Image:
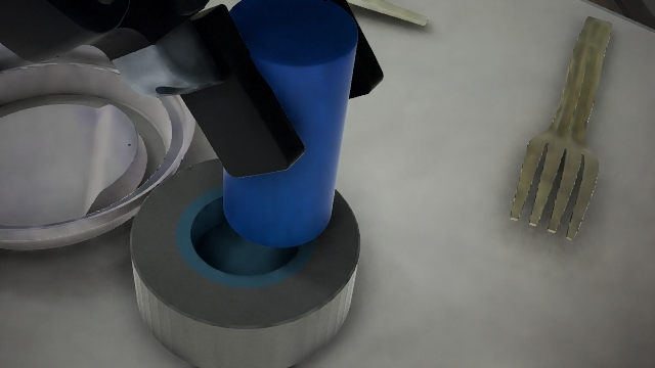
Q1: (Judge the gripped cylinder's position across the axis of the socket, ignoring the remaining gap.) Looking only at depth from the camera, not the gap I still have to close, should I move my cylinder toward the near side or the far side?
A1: Toward the near side.
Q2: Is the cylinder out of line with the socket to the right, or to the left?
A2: right
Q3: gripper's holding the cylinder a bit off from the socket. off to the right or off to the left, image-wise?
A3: to the right
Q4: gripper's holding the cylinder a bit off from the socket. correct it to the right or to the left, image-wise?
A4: to the left
